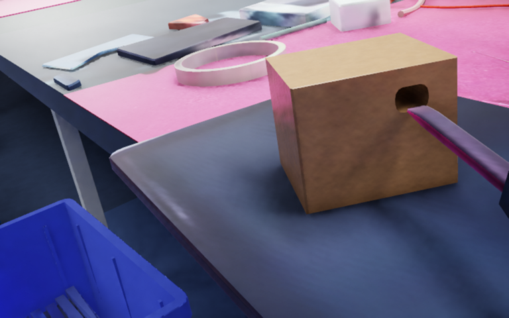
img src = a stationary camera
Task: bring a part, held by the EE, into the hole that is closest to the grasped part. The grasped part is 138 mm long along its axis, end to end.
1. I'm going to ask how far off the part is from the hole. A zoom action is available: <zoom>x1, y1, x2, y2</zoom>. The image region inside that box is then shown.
<zoom>390, 60, 490, 160</zoom>
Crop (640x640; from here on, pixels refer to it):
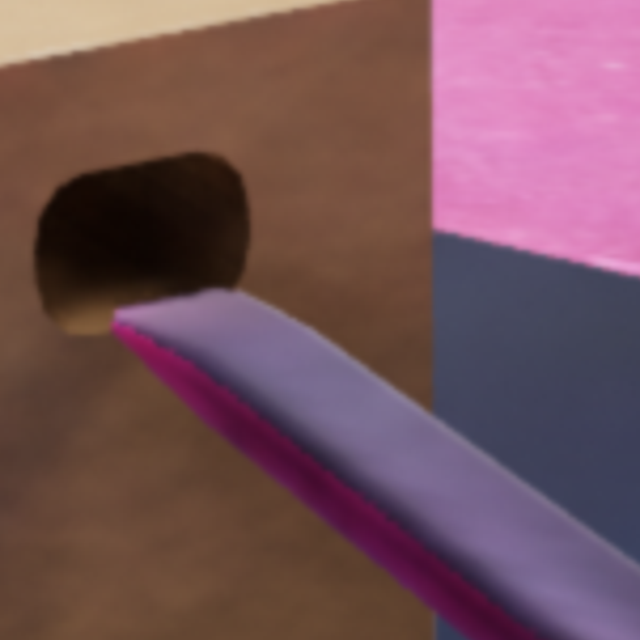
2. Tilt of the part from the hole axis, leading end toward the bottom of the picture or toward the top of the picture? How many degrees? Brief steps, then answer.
Leading end at (167, 305)
30 mm back along its center line: (443, 517)
If it were straight, that would be at (446, 498)
The difference has a component of 19.7 px toward the bottom of the picture
At about 21.03 px/mm, that's 19.7 / 21.03 = 0.9 mm
Its back end leans asin(0.9 / 30) = 2° that way, so its leading end points toward the top of the picture
Final answer: 2° up
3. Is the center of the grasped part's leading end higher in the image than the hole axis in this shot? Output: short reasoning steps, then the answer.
Leading end at (167, 305), hole at (142, 244)
Gap along the axis ≈ 5.1 mm
Pushed straight in, it lands at (128, 278)
Its miss has a component of 34.0 px toward the bottom of the picture
Scale that way ≈ 17.94 px/mm
Offset = 34.0 / 17.94 = 1.9 mm
Final answer: No
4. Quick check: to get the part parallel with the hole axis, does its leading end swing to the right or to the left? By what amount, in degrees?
0°
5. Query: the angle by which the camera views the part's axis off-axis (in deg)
31
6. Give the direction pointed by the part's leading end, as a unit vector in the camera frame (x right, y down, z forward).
[-0.15, -0.40, 0.90]
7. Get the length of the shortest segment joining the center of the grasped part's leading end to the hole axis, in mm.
2.0
